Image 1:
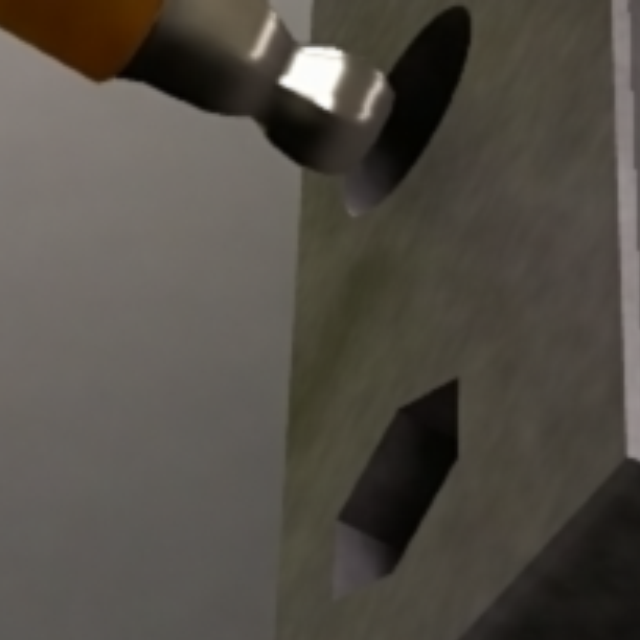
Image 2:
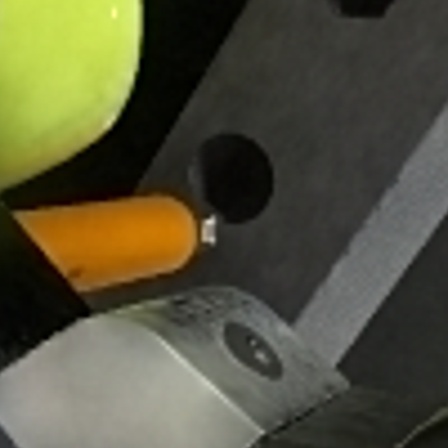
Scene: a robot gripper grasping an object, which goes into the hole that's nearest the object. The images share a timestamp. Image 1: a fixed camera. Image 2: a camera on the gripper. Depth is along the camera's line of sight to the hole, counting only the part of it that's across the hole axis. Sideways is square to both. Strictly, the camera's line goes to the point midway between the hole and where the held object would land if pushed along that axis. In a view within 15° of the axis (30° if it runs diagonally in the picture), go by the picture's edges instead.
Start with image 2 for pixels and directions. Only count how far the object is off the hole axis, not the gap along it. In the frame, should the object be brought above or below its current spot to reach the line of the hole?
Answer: Above

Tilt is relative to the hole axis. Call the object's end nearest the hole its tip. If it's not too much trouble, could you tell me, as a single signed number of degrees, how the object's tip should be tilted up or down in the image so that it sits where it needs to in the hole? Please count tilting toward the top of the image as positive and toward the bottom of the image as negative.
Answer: +4°

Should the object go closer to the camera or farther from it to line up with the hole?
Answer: Closer

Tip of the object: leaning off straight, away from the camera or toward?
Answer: Away

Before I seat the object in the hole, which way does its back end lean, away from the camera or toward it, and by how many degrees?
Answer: Toward the camera, by 3 degrees.

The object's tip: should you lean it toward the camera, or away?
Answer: toward
